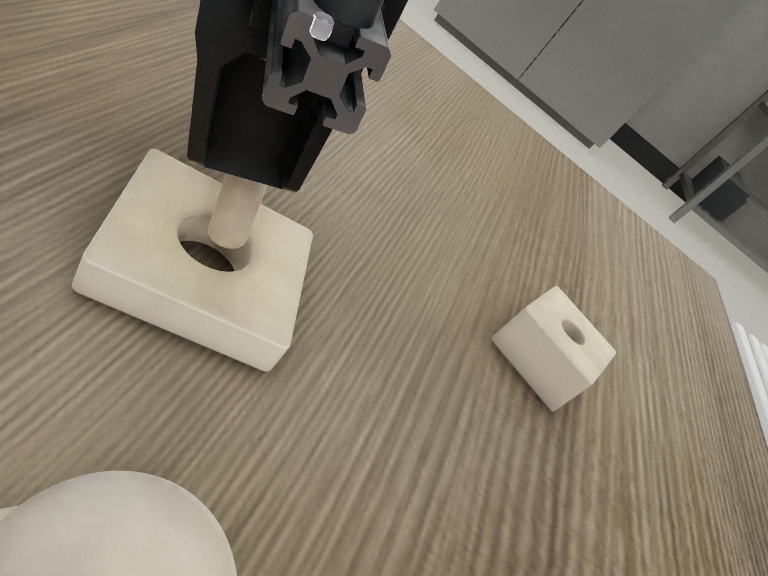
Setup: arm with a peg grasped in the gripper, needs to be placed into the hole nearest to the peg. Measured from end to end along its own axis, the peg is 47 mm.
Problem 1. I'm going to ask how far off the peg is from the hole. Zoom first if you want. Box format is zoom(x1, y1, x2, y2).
zoom(150, 140, 320, 310)
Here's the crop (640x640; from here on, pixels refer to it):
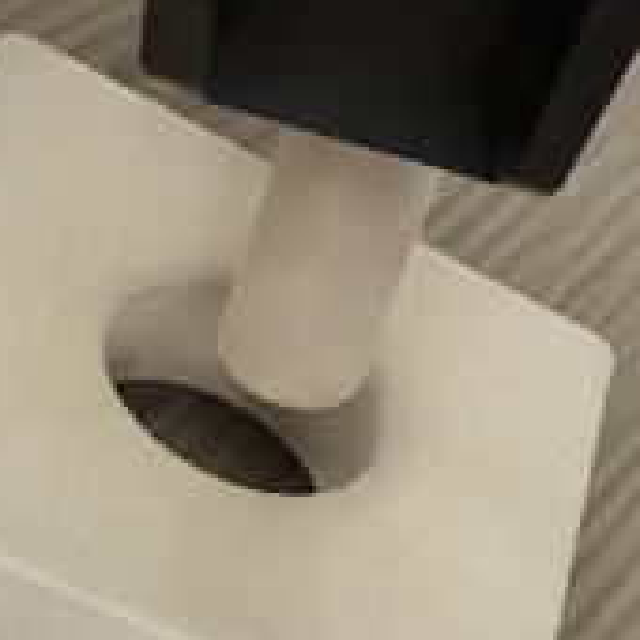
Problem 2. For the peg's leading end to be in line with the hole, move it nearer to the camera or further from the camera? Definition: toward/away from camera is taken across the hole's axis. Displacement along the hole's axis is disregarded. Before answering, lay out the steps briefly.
Lower end at [289, 363], hole at [251, 378]
Gap along the axis ≈ 2.0 mm
Pushed straight in, it lands at [276, 384]
Its miss has a component of 7.1 px further from the camera
Scale that way ≈ 10.61 px/mm
Offset = 7.1 / 10.61 = 0.7 mm
=> nearer
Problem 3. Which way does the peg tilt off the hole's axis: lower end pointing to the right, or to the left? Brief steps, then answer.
Lower end at [289, 363]
10 mm back along its center line: [332, 240]
If it were straight, that would be at [355, 249]
The difference has a component of 24.6 px to the left
At about 17.76 px/mm, that's 24.6 / 17.76 = 1.4 mm
Its tail end leans asin(1.4 / 10) = 8° that way, so its lower end points to the right
=> right
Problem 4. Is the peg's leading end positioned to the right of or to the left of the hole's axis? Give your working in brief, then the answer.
Lower end at [289, 363], hole at [251, 378]
Gap along the axis ≈ 2.0 mm
Pushed straight in, it lands at [276, 384]
Its miss has a component of 25.4 px to the right
Scale that way ≈ 16.91 px/mm
Offset = 25.4 / 16.91 = 1.5 mm
=> right
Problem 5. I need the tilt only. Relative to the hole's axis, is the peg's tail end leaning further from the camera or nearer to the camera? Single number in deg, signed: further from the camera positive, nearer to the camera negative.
-1
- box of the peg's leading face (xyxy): [215, 312, 361, 415]
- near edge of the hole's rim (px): [200, 464]
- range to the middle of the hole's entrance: 14.4 cm
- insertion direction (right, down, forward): [-0.54, 0.62, 0.58]
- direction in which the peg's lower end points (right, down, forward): [-0.41, 0.66, 0.62]
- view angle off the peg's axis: 49°
